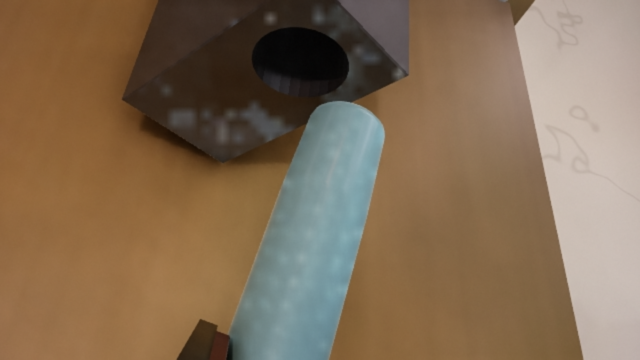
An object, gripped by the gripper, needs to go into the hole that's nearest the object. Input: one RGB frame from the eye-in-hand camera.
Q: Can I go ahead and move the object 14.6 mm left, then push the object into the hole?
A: Not yet. Tilt the object's rear end 11 degrees right and 6 degrees closer to the camera, pivoting on its leading end. Then make that move, and push it straight in.
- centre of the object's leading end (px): (349, 120)
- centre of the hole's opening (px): (300, 64)
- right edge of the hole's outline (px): (348, 70)
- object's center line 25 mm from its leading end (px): (322, 204)
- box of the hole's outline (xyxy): [252, 27, 348, 97]
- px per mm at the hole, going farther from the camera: 2.6
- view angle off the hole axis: 46 degrees
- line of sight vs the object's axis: 57 degrees
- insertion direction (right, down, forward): [0.09, -0.84, 0.53]
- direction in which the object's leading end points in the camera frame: [0.28, -0.85, 0.44]
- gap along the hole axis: 16.1 mm
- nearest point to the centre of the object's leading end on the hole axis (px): (293, 110)
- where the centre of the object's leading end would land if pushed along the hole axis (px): (353, 73)
